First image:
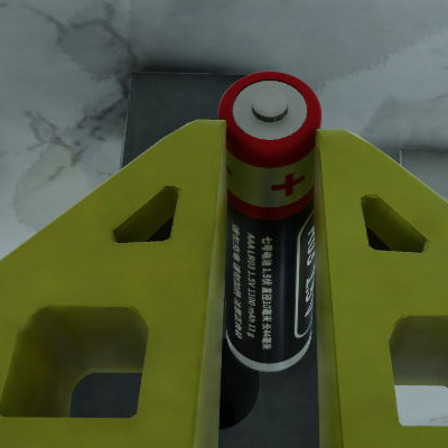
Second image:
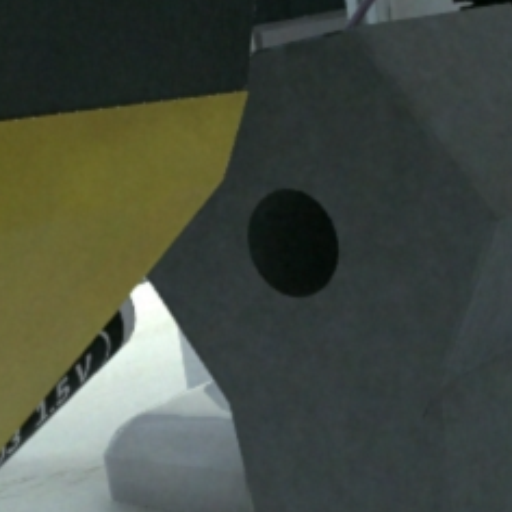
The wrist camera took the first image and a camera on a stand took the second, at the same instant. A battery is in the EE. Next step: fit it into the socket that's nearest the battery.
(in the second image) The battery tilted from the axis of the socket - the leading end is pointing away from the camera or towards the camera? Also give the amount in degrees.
5° away

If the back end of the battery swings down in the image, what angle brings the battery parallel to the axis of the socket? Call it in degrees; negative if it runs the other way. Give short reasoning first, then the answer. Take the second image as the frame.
Leading end at (93, 301)
10 mm back along its center line: (35, 353)
If it were straight, that would be at (16, 326)
The difference has a component of 31.4 px down in the image
At about 11.16 px/mm, that's 31.4 / 11.16 = 2.8 mm
Its back end leans asin(2.8 / 10) = 16° that way, so its leading end points up in the image
=> -16

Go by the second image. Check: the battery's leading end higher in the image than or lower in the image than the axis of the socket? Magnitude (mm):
0.9 mm higher
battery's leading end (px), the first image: (268, 335)
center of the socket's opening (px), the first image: (216, 382)
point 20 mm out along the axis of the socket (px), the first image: (234, 347)
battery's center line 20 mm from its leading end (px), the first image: (269, 242)
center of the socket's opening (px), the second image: (291, 243)
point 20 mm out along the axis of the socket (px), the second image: (172, 284)
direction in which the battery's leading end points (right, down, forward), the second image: [0.50, -0.48, 0.72]
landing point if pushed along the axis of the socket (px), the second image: (268, 242)
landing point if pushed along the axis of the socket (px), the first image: (239, 385)

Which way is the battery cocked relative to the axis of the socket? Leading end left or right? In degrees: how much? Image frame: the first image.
8° right

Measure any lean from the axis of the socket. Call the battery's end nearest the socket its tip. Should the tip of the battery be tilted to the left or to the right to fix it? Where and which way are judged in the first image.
The tip should be tilted to the left.
